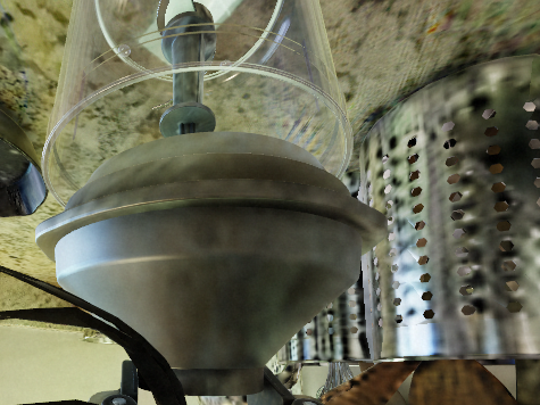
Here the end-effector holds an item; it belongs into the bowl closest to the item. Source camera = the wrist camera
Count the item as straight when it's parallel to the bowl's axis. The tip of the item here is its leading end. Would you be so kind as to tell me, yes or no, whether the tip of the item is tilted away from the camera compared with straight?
No
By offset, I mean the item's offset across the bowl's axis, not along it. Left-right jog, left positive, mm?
5 mm
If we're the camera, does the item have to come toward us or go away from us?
away from us
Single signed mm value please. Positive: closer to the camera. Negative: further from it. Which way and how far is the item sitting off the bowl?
6
